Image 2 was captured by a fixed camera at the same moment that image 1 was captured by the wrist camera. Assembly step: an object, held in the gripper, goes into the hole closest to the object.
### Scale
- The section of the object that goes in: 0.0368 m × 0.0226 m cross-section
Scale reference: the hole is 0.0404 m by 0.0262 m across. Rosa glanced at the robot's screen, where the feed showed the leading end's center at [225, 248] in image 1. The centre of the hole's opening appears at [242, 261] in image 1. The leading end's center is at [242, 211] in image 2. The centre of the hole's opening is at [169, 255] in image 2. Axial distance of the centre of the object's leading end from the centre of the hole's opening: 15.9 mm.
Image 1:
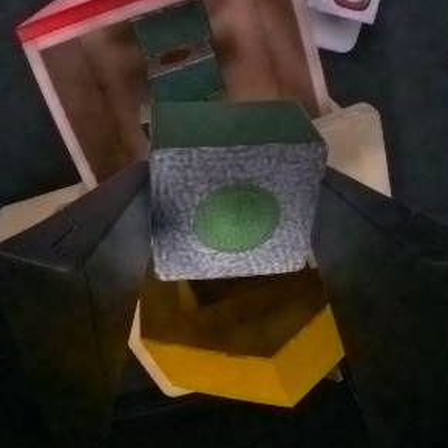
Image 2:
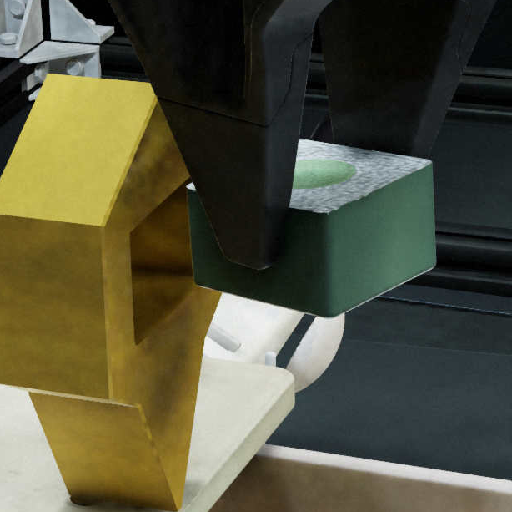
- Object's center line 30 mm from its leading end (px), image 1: [230, 148]
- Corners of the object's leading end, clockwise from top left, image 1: [154, 225], [283, 218], [304, 271], [156, 282]
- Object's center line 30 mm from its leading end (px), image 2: [357, 234]
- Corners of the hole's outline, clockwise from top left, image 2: [129, 231], [202, 165], [206, 277], [134, 349]
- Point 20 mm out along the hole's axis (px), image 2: [258, 265]
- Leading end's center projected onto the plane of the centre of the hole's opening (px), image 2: [171, 203]
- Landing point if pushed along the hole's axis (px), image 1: [242, 288]

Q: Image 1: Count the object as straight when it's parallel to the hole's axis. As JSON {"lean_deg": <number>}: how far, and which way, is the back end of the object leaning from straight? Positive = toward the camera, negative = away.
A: {"lean_deg": 5.0}

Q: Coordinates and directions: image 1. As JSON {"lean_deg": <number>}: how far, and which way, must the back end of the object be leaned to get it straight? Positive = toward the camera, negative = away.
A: {"lean_deg": -5.0}

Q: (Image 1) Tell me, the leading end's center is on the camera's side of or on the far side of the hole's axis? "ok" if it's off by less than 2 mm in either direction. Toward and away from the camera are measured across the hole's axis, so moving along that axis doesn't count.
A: Camera's side

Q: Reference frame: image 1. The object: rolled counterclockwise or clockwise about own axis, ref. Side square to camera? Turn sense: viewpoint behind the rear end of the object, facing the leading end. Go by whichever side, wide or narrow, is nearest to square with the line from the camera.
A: Counterclockwise

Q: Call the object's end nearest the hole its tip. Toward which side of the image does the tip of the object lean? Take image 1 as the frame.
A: Left

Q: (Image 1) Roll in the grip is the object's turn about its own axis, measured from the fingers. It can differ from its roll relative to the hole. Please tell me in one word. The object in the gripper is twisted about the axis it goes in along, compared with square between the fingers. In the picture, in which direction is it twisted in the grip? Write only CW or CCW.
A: CCW

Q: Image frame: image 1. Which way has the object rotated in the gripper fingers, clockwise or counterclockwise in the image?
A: Counterclockwise

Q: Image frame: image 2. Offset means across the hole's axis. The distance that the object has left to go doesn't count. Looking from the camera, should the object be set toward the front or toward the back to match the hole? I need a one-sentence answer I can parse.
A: It should be set toward the back.
